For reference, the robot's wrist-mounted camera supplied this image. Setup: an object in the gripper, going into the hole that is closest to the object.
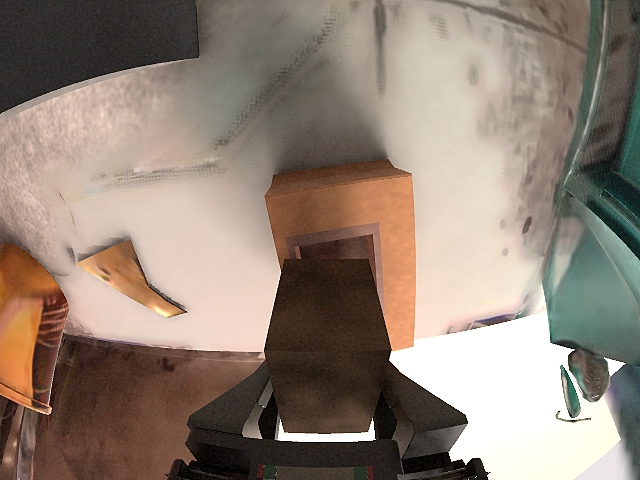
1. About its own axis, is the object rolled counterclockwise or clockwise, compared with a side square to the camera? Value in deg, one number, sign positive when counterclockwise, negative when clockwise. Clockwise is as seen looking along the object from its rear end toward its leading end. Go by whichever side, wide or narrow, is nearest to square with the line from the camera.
-1

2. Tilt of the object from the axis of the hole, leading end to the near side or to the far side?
Near side

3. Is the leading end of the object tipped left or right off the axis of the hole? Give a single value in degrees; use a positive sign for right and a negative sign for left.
5

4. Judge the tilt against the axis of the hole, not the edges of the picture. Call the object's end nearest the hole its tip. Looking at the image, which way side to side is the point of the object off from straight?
Right

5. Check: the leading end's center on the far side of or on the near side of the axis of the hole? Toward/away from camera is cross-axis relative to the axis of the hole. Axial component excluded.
Far side

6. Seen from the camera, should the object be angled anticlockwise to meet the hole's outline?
Yes

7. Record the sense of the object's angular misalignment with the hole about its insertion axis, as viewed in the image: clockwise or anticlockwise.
clockwise

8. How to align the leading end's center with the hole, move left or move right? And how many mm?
Right, 12.2 mm

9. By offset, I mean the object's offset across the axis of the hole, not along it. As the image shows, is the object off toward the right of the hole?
No

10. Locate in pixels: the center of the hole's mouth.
(341, 294)

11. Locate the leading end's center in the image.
(326, 310)

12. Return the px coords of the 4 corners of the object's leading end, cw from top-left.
(284, 258), (368, 258), (358, 348), (292, 348)

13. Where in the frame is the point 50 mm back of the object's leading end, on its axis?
(326, 370)

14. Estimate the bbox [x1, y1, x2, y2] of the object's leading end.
[284, 258, 368, 348]

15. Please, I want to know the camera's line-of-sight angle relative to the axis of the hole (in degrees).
33°

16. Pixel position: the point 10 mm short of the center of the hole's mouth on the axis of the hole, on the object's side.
(343, 301)

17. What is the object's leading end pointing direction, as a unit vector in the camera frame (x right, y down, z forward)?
[0.01, -0.45, 0.89]

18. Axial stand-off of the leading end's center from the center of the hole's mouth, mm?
10.2 mm

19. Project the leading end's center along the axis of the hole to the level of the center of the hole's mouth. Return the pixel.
(325, 301)
